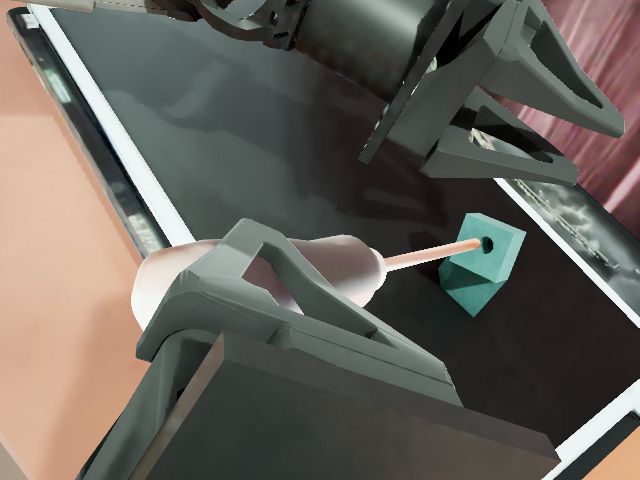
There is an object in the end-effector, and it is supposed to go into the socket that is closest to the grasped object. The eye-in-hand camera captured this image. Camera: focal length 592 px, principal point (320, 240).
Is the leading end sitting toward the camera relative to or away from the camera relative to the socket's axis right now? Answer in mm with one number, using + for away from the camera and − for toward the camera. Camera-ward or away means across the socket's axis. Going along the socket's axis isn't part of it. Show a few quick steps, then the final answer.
Leading end at (475, 243), socket at (485, 245)
Gap along the axis ≈ 4.9 mm
Pushed straight in, it lands at (479, 243)
Its miss has a component of 5.8 px away from the camera
Scale that way ≈ 1.7 px/mm
Offset = 5.8 / 1.7 = 3.4 mm
Answer: +3.4
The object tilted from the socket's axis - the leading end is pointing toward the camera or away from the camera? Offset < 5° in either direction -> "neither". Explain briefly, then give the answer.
If it were straight, the object would be seen about 24° from end-on
It's seen about 24° from end-on
Its tail end leans 24 - 24 = 0°
Answer: neither
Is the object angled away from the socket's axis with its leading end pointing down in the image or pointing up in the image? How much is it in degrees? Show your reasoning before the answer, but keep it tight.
Leading end at (475, 243)
50 mm back along its center line: (433, 250)
If it were straight, that would be at (432, 250)
The difference has a component of 0.7 px down in the image
At about 2.05 px/mm, that's 0.7 / 2.05 = 0.3 mm
Its tail end leans asin(0.3 / 50) = 0° that way
Answer: 0°
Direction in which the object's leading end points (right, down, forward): [0.61, -0.06, 0.79]
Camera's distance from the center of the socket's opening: 34.2 cm
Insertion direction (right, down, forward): [0.62, -0.06, 0.78]
